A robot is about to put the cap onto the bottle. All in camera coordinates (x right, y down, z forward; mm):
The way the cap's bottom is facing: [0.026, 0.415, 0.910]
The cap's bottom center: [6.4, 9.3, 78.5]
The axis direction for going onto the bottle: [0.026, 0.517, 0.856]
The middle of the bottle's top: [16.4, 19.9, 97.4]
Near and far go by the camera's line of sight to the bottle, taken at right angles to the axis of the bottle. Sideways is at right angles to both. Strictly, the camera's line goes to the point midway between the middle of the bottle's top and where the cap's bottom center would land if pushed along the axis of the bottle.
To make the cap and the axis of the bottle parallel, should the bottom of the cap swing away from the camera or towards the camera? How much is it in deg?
towards, 6°

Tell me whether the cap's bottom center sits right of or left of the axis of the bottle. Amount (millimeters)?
left, 8.9 mm

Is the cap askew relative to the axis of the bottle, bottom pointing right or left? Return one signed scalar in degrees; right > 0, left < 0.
-2

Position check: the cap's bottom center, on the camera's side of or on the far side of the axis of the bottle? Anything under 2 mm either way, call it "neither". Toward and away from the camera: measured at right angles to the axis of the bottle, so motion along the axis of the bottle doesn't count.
camera's side
